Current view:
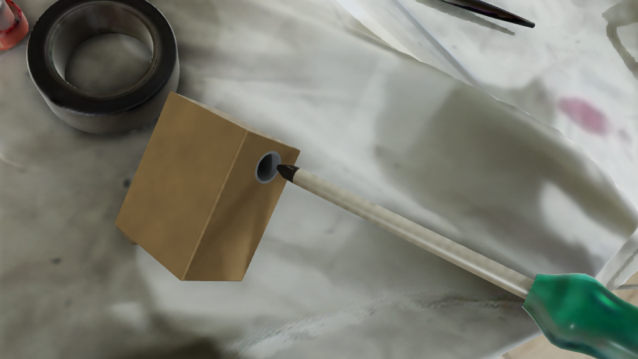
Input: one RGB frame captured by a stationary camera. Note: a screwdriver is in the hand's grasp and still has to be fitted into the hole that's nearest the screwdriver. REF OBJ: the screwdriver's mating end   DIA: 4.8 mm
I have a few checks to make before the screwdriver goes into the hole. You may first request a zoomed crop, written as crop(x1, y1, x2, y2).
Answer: crop(220, 80, 360, 220)
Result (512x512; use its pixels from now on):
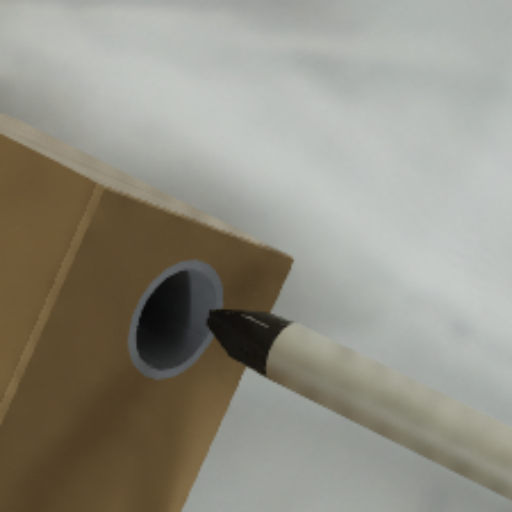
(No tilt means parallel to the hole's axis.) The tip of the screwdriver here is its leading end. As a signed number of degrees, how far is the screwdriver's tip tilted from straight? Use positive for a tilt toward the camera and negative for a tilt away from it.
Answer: +10.5°
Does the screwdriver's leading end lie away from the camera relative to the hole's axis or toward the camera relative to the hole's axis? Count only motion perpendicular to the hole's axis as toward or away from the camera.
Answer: away
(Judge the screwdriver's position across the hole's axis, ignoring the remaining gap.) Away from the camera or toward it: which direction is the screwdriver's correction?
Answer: Toward the camera.
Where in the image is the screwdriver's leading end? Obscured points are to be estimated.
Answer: (211, 316)
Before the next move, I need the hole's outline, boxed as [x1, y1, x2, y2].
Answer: [136, 269, 216, 370]
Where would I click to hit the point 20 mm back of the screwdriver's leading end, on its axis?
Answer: (428, 423)
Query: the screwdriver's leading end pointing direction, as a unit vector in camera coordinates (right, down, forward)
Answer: [-0.82, -0.40, 0.40]
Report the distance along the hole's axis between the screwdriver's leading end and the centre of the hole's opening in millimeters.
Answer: 2.0 mm
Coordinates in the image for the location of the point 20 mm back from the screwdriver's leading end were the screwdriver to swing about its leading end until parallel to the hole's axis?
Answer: (403, 420)
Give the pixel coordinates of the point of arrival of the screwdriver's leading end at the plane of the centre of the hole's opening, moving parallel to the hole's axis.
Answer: (193, 306)
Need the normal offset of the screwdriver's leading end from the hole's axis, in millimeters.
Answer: 1.8 mm
